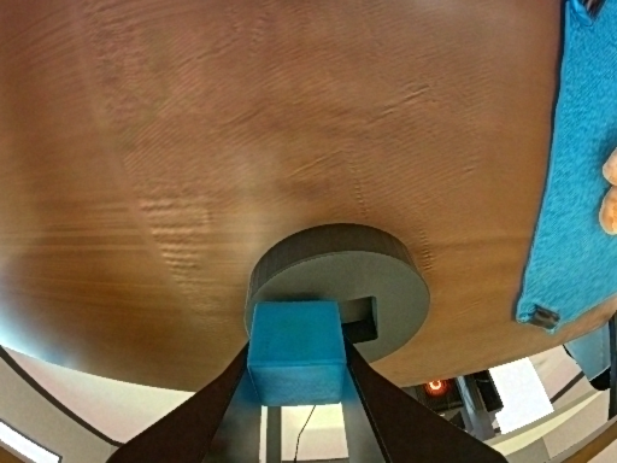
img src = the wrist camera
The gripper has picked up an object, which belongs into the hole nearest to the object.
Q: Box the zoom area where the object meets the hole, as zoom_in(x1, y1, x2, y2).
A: zoom_in(120, 150, 390, 420)
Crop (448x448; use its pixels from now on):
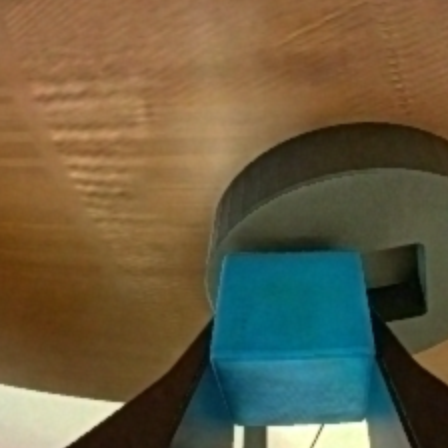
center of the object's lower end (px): x=294, y=293
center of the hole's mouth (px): x=363, y=293
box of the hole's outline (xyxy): [287, 241, 427, 334]
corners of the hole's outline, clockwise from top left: x=287, y=265, x=424, y=241, x=427, y=314, x=313, y=334
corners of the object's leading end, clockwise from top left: x=223, y=250, x=359, y=246, x=354, y=327, x=238, y=331
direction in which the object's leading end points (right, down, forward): [-0.04, -0.48, 0.88]
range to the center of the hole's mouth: 13.3 cm
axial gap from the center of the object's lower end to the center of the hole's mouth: 9.0 mm
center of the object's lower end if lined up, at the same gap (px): x=367, y=320
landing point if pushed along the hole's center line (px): x=293, y=265
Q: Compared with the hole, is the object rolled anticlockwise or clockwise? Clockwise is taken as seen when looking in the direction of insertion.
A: clockwise
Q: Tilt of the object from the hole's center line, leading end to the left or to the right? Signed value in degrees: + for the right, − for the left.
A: 0
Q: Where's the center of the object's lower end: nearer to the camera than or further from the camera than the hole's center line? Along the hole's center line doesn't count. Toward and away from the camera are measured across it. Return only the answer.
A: nearer
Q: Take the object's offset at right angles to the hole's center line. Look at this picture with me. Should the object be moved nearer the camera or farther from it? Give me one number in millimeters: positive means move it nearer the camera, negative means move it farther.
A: -14.5 mm
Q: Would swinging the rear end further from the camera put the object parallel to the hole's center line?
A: yes
